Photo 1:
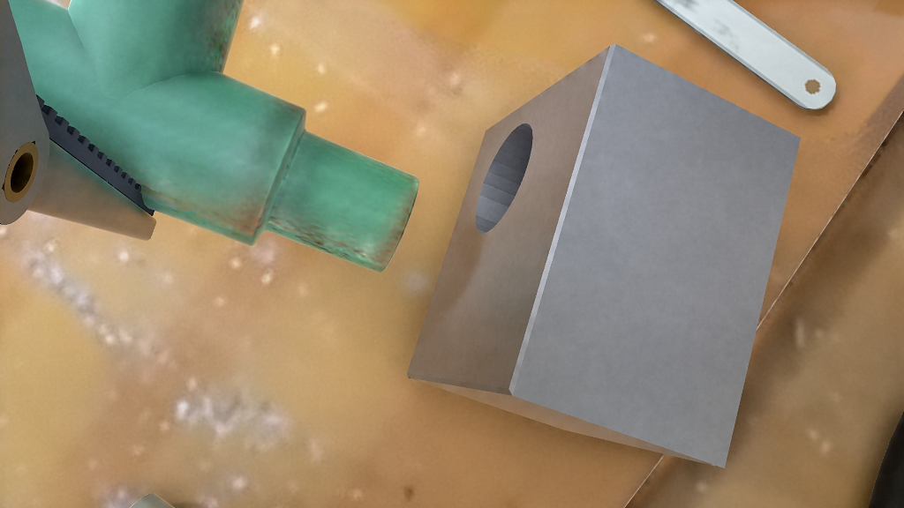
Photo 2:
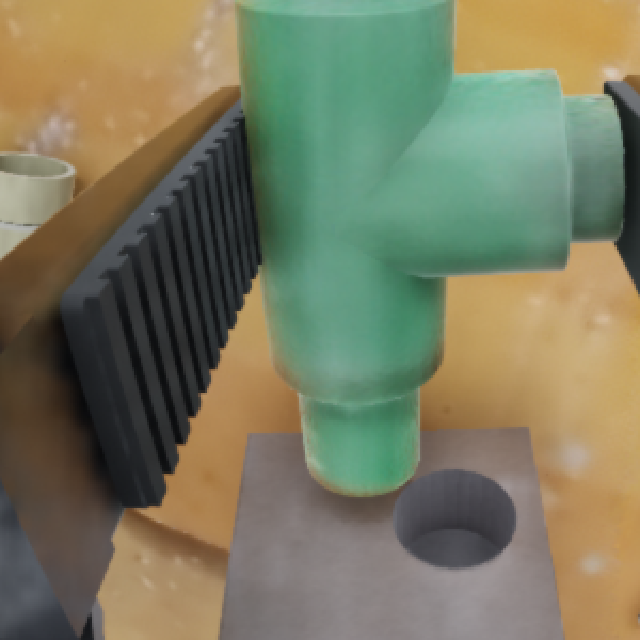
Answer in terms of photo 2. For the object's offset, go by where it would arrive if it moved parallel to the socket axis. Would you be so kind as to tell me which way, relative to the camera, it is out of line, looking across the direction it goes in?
Away from the camera
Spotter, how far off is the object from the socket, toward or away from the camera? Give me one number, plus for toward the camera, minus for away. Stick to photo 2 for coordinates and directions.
-2 mm
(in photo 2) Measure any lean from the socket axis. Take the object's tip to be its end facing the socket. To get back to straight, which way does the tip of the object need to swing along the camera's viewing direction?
Away from the camera
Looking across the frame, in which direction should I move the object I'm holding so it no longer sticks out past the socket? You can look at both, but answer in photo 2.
To the right.
